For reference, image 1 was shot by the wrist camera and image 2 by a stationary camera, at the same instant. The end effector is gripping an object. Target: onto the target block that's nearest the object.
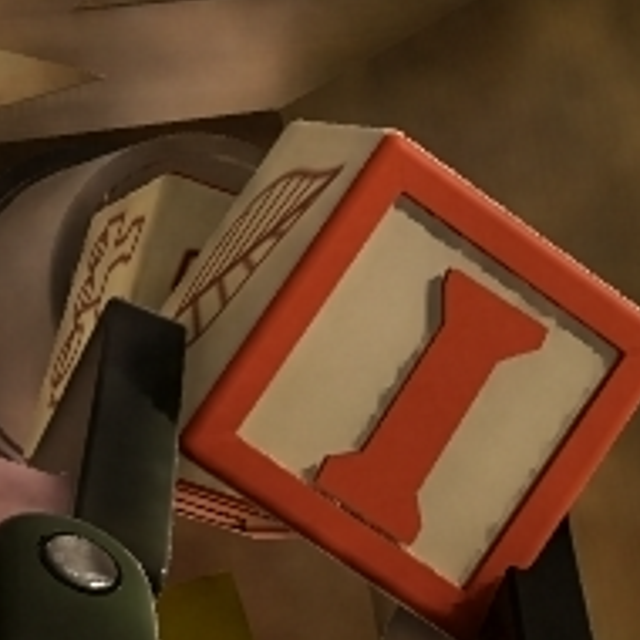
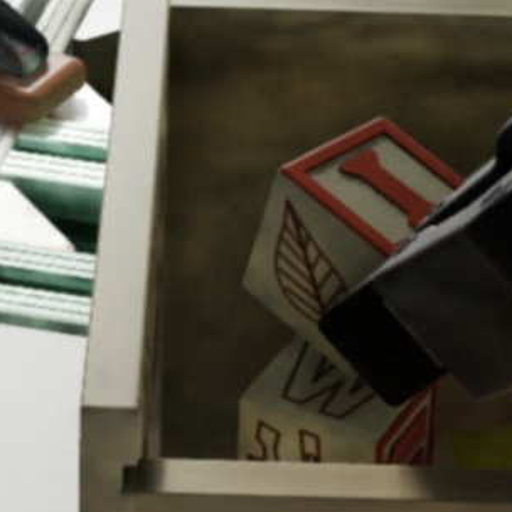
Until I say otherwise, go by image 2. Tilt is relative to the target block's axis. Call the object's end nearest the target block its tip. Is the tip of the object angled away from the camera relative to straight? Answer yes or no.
yes
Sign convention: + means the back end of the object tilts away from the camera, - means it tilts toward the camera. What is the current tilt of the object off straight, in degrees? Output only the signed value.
-7.1
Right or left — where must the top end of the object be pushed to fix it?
It must be pushed to the left.
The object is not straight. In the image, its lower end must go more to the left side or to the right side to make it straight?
right
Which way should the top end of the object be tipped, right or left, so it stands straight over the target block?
It should be tipped left.
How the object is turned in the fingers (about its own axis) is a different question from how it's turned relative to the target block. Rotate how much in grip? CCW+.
+11.5°
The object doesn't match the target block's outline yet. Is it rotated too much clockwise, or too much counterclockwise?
It's rotated too much clockwise.
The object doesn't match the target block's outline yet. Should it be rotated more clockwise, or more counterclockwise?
It should be rotated more counterclockwise.
